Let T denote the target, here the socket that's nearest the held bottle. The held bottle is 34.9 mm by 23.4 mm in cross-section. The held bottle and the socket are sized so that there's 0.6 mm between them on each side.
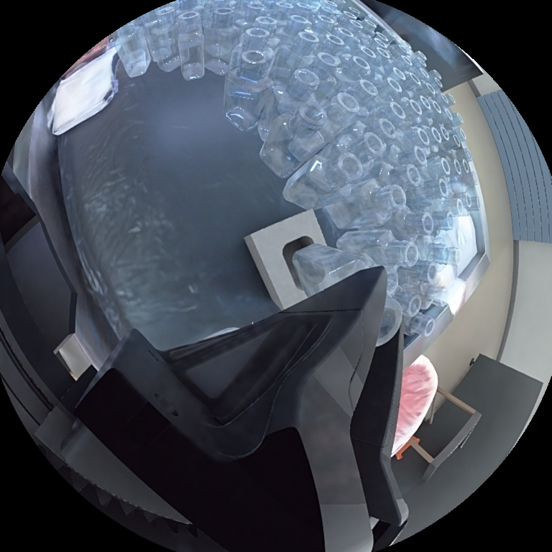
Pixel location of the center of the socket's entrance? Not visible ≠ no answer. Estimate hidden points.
(304, 263)
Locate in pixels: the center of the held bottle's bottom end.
(313, 270)
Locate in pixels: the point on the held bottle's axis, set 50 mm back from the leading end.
(344, 293)
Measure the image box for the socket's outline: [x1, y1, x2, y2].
[282, 235, 325, 290]
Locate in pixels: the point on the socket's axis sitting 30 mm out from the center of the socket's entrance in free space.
(324, 268)
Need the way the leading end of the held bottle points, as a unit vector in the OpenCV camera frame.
[-0.11, -0.24, 0.96]
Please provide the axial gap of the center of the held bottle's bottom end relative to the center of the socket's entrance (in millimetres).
5.2 mm
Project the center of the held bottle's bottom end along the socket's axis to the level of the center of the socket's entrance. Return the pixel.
(310, 269)
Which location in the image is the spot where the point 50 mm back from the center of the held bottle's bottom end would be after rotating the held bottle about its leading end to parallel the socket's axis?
(357, 283)
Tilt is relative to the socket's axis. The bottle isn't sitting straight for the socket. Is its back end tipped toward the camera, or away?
Toward
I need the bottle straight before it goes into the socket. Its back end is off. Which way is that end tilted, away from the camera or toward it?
Toward the camera.
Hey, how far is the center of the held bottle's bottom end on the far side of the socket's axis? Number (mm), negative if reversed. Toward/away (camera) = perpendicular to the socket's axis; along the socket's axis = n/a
5.1
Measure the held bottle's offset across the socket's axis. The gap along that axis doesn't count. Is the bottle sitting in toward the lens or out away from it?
out
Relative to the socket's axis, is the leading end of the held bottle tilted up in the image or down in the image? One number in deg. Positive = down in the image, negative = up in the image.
-7
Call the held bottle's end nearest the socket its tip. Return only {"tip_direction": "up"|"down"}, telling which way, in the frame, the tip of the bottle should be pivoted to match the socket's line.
{"tip_direction": "down"}
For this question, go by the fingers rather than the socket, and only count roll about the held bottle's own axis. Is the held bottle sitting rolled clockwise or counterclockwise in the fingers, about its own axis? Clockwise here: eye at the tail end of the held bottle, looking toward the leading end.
Clockwise
